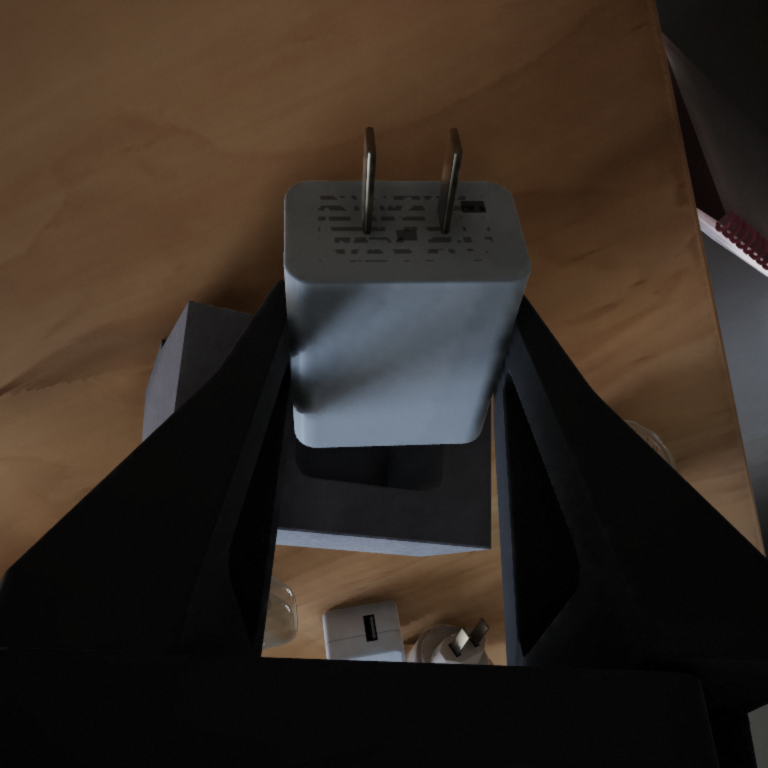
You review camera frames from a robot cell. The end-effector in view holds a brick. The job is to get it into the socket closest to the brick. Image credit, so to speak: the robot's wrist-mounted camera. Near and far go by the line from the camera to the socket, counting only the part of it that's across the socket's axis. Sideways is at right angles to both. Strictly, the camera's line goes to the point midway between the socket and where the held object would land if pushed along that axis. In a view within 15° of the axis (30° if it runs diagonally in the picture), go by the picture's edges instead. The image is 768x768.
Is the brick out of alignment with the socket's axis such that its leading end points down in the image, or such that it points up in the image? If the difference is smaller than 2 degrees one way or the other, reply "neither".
down
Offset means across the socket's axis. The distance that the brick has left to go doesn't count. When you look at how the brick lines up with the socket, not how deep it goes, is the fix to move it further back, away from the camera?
Yes
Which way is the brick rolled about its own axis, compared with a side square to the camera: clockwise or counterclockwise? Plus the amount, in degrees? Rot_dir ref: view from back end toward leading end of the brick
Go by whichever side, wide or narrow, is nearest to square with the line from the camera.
counterclockwise, 9 degrees
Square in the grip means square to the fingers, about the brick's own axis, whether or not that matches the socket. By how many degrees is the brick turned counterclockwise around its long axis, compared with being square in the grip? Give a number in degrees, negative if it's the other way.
5
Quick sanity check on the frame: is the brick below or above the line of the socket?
Above
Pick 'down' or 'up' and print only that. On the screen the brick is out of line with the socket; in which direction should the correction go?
down
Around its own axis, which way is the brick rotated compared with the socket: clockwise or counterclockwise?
counterclockwise
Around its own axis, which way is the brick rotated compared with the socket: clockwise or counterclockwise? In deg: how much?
counterclockwise, 2 degrees
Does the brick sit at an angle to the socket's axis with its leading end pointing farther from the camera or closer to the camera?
farther
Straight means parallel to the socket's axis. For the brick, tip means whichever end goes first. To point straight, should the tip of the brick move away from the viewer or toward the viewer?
toward
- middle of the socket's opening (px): (373, 434)
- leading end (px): (386, 399)
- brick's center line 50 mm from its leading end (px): (406, 217)
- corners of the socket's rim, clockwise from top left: (302, 372), (444, 398), (442, 493), (293, 475)
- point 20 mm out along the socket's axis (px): (411, 417)
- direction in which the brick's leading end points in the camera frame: [-0.06, 0.60, 0.80]
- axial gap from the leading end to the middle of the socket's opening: 26 mm
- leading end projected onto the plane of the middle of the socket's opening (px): (340, 423)
